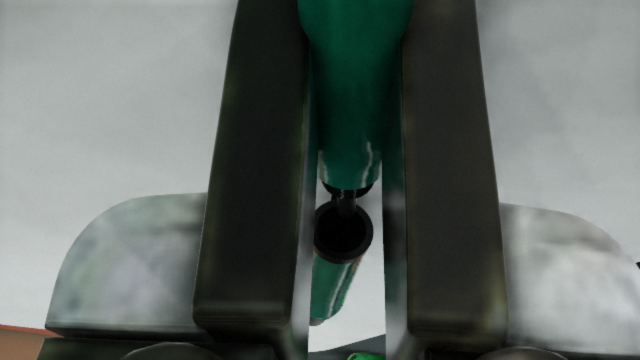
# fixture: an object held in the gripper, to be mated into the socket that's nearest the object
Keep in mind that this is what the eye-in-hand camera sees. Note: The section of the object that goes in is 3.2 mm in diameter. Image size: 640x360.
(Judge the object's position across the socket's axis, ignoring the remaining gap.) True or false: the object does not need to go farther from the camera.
True
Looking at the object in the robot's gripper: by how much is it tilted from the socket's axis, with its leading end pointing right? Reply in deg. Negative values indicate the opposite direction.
+5
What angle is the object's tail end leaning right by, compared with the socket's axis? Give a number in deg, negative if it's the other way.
-5
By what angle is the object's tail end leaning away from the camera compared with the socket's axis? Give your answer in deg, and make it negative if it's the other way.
-7
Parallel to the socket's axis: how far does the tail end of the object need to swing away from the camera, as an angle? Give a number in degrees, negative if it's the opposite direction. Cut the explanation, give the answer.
+7
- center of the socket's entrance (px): (341,229)
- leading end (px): (346,210)
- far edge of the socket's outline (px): (348,207)
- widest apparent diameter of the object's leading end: 18 px
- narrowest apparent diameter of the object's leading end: 17 px
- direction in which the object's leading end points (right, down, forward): [0.03, 0.39, 0.92]
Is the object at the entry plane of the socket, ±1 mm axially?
yes
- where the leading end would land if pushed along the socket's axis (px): (345,212)
